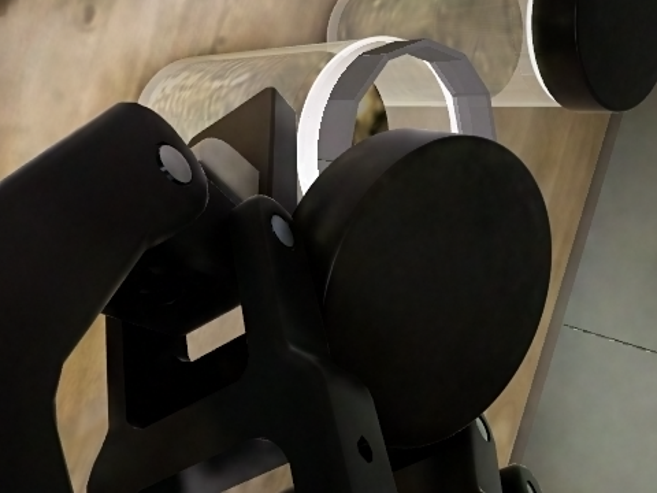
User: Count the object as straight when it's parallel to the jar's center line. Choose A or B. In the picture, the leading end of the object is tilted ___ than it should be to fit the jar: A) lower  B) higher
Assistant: B
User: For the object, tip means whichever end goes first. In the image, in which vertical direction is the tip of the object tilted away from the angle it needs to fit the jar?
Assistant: Up
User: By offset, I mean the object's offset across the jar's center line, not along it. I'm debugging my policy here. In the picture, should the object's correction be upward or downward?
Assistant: Upward
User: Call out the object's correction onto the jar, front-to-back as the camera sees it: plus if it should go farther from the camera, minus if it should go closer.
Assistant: +17 mm
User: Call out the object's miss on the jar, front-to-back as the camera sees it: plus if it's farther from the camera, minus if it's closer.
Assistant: -17 mm
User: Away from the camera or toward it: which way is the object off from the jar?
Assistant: toward
